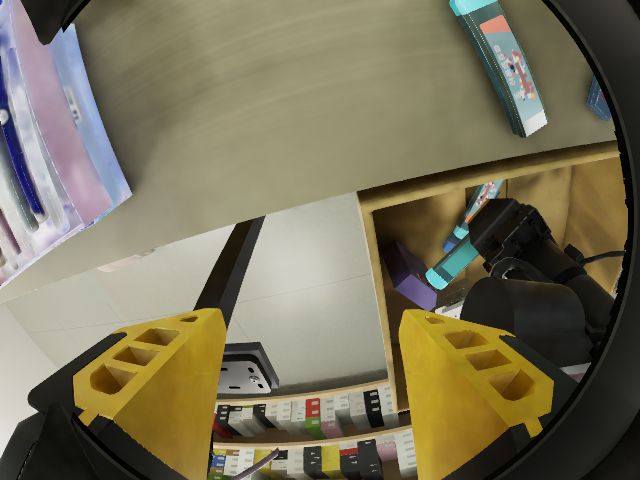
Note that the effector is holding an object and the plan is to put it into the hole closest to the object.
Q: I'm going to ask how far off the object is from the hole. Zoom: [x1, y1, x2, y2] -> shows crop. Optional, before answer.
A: [390, 230, 490, 330]
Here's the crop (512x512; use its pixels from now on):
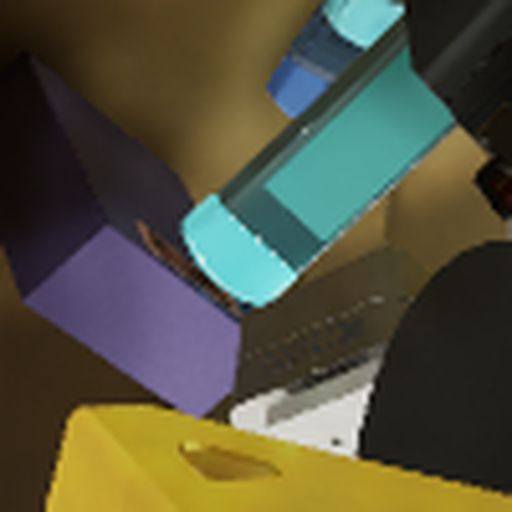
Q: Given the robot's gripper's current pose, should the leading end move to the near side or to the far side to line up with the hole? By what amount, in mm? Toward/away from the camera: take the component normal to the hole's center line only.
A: Hard to tell from this view: somewhere between 14 mm to the near side and 9 mm to the far side. I'd look again from closer, or from another side.
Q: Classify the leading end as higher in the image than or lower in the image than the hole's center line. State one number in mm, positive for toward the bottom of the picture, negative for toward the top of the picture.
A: +4
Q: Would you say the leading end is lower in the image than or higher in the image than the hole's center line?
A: Lower
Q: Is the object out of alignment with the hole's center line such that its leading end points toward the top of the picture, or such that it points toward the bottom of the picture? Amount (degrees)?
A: 0°
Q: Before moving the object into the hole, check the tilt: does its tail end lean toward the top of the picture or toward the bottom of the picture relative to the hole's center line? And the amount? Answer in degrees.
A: 0°
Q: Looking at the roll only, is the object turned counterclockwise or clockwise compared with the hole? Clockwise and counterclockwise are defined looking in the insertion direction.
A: Clockwise
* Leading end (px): (211, 275)
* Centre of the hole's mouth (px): (191, 271)
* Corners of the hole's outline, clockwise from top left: (144, 227), (223, 289), (236, 314), (156, 252)
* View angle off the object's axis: 78°
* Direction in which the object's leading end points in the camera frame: [-0.62, 0.69, 0.37]
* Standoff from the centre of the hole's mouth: 3 mm
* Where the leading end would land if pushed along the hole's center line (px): (203, 283)
